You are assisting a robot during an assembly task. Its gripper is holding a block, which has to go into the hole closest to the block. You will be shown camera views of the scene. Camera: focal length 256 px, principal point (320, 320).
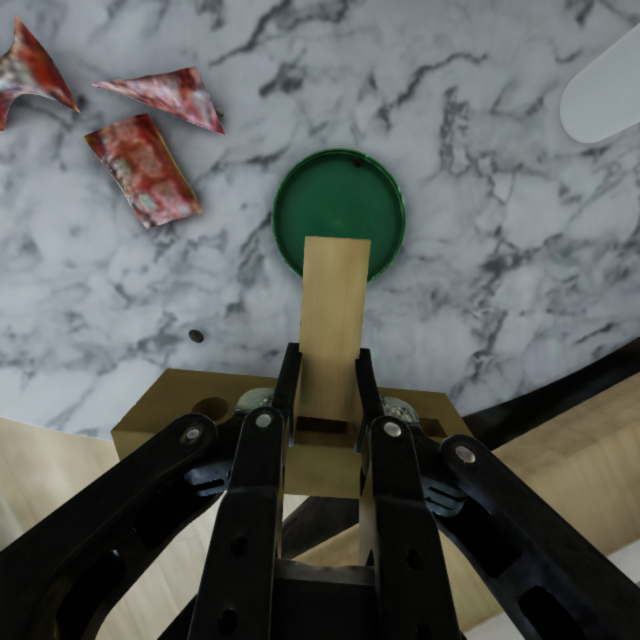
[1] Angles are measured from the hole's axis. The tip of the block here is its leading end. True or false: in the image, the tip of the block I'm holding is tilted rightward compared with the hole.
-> True
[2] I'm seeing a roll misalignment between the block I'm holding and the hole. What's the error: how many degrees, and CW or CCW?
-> 7° CW
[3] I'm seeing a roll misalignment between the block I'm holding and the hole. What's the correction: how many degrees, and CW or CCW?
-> 7° CCW
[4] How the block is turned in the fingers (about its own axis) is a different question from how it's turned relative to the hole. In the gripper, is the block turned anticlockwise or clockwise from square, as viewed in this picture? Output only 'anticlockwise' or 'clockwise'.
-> clockwise
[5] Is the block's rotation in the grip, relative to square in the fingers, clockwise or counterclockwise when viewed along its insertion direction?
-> Clockwise
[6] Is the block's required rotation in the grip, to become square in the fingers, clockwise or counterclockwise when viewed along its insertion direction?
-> Counterclockwise
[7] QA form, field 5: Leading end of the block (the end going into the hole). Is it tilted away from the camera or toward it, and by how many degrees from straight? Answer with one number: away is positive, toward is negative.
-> -14°
